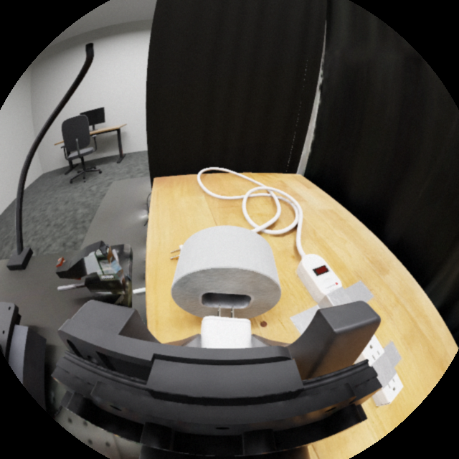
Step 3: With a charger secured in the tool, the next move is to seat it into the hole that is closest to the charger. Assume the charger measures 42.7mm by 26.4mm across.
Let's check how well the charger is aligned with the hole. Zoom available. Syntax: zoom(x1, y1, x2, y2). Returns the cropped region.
zoom(170, 250, 270, 350)
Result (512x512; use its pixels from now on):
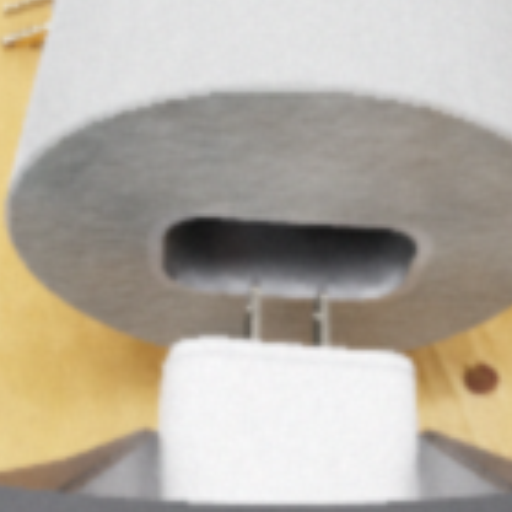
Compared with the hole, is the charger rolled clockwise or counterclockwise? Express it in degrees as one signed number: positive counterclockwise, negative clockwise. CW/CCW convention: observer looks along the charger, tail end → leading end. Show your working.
Across its leading end, its midline runs from [249, 287] to [324, 295]
Matched to the hole, that would run from [248, 289] to [325, 293]
So it's rolled about 8° clockwise
Answer: -8
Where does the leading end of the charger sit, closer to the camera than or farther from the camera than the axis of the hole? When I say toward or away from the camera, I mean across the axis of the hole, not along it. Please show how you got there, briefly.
Leading end at [287, 291], hole at [287, 262]
Gap along the axis ≈ 2.1 mm
Pushed straight in, it lands at [287, 281]
Its miss has a component of 19.3 px farther from the camera
Scale that way ≈ 2.48 px/mm
Offset = 19.3 / 2.48 = 7.8 mm
Answer: farther
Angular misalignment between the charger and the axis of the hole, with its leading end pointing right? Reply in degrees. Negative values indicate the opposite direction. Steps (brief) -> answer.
Leading end at [287, 291]
30 mm back along its center line: [286, 444]
If it were straight, that would be at [285, 442]
The difference has a component of 0.9 px right
At about 5.95 px/mm, that's 0.9 / 5.95 = 0.2 mm
Its tail end leans asin(0.2 / 30) = 0° that way
Answer: 0
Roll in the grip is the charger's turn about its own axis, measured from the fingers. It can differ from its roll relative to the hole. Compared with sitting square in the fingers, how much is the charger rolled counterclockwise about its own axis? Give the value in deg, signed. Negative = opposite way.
-13
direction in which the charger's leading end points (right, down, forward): [-0.01, -0.64, 0.76]
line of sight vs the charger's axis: 65°
